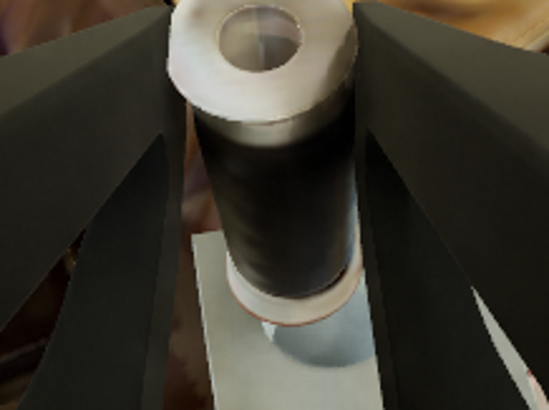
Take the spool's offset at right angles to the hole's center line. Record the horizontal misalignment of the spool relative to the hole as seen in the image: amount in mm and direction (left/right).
5.3 mm left
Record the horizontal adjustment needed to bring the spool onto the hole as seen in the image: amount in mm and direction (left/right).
5.3 mm right
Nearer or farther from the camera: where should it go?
nearer
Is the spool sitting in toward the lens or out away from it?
out
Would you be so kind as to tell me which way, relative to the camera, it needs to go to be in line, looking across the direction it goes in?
Toward the camera
